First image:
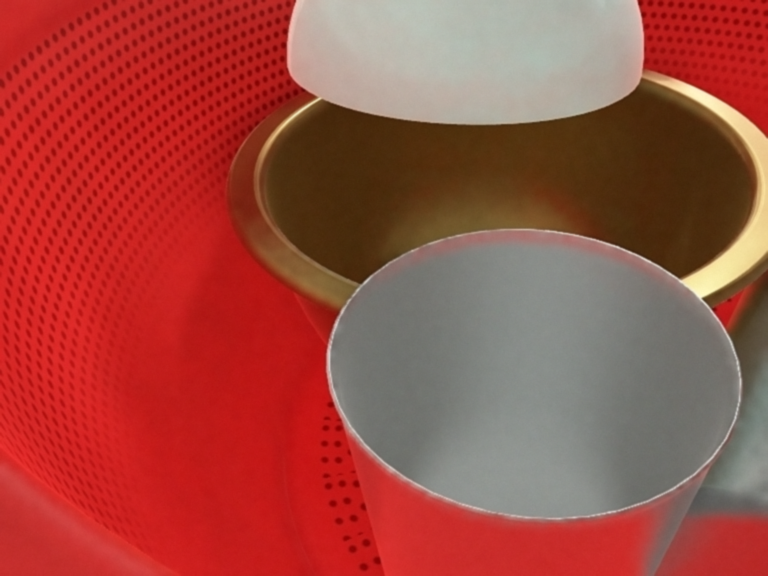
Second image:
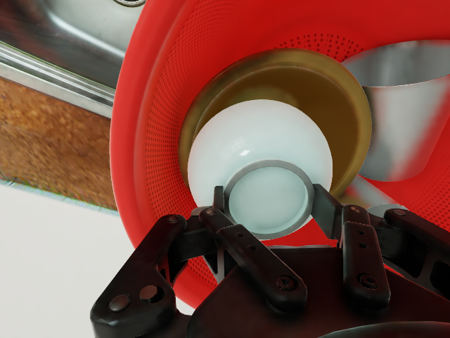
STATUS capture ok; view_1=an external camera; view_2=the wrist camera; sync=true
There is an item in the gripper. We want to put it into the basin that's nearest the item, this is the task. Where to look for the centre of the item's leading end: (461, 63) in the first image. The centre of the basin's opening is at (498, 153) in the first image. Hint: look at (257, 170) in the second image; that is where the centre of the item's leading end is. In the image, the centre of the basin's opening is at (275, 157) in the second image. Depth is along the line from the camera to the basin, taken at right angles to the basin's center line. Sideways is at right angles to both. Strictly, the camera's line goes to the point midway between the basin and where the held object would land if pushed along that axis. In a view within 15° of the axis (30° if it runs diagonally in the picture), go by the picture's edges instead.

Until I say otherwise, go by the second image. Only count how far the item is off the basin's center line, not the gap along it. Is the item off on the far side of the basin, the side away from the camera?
No

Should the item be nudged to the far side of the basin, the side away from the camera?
Yes

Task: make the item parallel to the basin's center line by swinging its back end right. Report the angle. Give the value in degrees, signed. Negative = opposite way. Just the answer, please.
1

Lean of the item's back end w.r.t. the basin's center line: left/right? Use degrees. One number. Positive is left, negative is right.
1

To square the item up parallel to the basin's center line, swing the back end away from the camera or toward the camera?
Away

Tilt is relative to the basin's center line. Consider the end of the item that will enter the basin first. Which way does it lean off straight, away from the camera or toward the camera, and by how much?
Away from the camera, 7°
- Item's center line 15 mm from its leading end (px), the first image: (463, 21)
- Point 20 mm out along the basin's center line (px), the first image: (500, 102)
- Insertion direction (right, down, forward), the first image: [0.05, 0.78, 0.63]
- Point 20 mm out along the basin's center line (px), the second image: (281, 167)
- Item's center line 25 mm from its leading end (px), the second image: (261, 183)
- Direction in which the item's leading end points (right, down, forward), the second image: [-0.01, -0.40, 0.92]
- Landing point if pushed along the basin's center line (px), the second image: (252, 157)
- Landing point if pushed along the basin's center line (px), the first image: (460, 127)

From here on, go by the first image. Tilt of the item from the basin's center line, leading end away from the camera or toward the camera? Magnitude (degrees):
7° toward

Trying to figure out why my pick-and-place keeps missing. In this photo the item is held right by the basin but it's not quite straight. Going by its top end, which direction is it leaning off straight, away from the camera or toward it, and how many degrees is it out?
Away from the camera, 7°
